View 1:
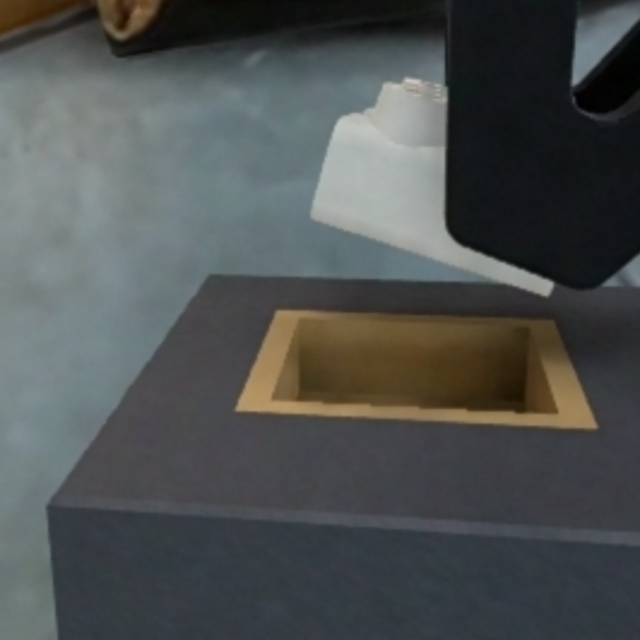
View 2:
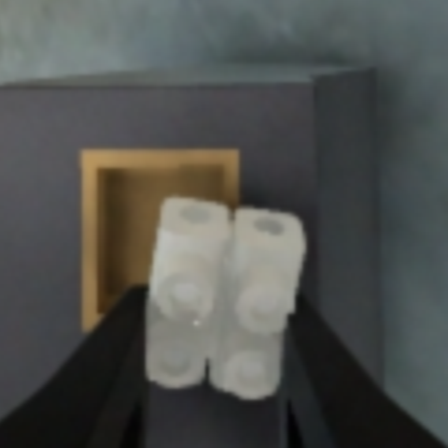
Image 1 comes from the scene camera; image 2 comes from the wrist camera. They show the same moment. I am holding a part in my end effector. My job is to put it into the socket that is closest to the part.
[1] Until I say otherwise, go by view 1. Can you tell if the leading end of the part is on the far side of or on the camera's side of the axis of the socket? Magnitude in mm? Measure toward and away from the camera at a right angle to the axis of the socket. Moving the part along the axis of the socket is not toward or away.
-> 10.1 mm to the far side
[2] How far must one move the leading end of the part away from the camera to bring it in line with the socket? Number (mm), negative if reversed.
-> -10.1
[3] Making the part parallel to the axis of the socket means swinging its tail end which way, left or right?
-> left
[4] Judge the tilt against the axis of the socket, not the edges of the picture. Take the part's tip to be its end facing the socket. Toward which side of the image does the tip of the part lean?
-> Left
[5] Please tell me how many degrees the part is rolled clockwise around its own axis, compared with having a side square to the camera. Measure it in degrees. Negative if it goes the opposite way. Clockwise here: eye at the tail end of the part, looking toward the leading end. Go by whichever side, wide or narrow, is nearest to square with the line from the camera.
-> +4
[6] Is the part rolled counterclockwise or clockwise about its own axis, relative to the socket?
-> clockwise
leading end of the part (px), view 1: (439, 240)
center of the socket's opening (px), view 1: (412, 360)
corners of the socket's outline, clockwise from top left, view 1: (298, 318), (529, 326), (559, 414), (270, 400)
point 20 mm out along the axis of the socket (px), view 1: (418, 157)
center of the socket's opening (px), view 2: (160, 239)
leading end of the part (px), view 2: (219, 273)
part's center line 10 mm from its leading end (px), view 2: (219, 315)
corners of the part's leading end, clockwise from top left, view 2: (165, 195), (298, 215), (271, 348), (144, 329)
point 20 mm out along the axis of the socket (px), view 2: (146, 280)
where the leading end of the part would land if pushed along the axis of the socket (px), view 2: (220, 254)
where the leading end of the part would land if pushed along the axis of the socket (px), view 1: (436, 326)
